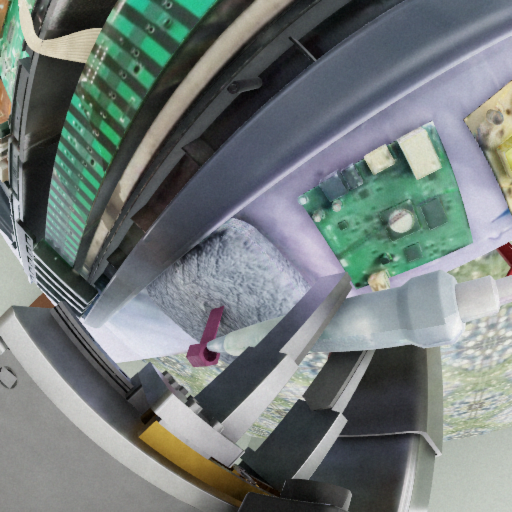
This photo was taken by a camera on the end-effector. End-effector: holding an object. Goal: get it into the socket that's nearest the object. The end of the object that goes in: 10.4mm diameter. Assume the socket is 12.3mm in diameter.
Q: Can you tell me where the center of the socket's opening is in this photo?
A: [210, 353]
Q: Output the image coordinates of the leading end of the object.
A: [211, 346]
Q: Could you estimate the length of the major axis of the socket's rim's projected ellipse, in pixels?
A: 16
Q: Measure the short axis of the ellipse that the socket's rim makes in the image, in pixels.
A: 13
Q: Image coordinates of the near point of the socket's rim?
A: [203, 354]
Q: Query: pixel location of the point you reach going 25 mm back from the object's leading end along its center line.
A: [227, 344]
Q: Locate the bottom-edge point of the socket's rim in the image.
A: [211, 361]
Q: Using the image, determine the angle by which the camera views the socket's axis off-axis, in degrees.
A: 35
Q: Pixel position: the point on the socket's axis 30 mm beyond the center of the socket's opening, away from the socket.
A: [235, 350]
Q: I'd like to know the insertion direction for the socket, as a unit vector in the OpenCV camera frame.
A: [-0.70, 0.36, 0.62]
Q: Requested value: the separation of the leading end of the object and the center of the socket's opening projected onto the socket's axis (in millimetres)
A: 0.7
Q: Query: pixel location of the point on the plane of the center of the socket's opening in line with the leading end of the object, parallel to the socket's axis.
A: [210, 346]
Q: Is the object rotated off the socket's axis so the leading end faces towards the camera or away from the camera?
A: Away
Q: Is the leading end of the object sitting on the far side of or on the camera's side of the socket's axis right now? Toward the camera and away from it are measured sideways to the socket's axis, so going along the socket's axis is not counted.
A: Far side
